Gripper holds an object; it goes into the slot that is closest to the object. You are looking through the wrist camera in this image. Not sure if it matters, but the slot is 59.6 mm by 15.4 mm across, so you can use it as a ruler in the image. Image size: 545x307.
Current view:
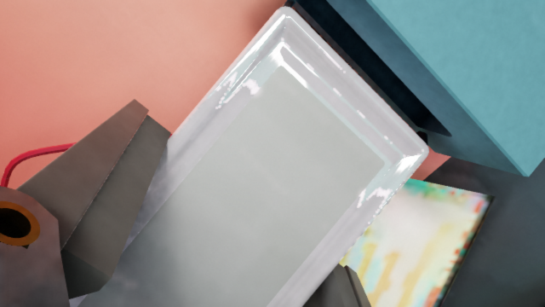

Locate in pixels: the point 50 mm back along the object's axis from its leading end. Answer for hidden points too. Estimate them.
(247, 209)

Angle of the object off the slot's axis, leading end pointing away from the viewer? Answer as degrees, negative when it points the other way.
-2

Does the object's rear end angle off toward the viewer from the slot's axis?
No

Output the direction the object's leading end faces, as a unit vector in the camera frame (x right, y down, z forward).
[0.64, -0.77, 0.01]

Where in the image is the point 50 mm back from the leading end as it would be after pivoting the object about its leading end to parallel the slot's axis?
(246, 209)

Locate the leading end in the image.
(363, 70)

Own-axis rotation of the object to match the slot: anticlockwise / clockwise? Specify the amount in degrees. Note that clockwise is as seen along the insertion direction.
Anticlockwise, 1 degree

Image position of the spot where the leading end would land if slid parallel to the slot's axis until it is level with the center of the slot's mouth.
(366, 67)

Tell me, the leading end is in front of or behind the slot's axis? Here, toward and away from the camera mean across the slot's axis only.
Behind

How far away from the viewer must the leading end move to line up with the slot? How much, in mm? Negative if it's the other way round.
-4

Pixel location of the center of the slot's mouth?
(369, 62)
